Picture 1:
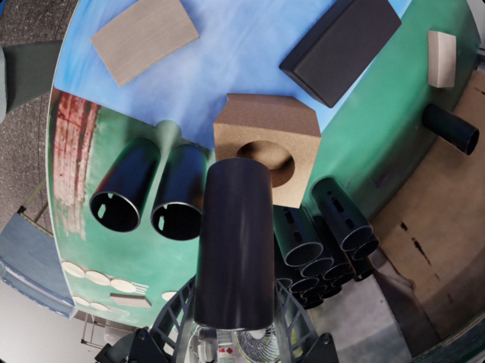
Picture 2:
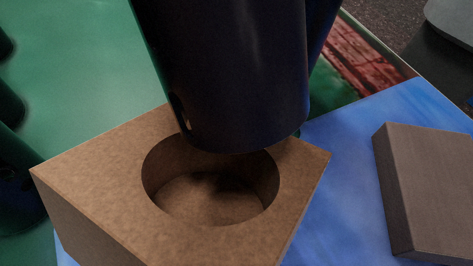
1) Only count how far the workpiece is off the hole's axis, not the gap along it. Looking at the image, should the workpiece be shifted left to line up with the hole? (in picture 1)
No
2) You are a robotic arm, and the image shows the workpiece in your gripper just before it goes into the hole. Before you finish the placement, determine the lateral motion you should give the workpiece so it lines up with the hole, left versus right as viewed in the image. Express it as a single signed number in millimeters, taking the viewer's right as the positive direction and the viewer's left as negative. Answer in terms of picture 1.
+18.1 mm
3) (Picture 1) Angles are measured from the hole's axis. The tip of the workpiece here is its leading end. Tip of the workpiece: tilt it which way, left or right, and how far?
12° to the right
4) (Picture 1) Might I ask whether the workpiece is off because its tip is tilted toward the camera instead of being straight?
Yes
